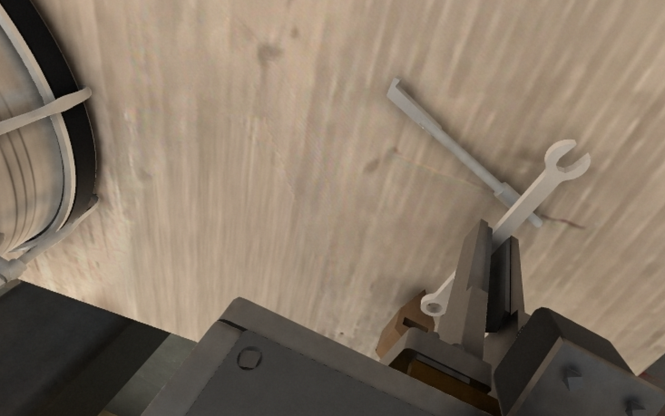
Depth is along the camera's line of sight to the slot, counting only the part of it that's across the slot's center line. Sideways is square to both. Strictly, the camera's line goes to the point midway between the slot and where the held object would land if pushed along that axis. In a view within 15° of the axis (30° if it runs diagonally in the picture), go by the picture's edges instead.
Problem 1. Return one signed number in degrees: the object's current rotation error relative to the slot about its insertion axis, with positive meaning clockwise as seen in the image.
-6.1
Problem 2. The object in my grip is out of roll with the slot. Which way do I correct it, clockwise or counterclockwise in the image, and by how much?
Clockwise, by 6.1°.
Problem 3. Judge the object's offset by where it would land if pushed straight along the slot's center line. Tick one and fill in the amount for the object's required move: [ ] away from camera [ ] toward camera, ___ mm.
Away from camera, 3 mm
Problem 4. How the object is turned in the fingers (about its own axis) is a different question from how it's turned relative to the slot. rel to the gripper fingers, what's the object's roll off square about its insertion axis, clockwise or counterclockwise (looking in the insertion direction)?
counterclockwise
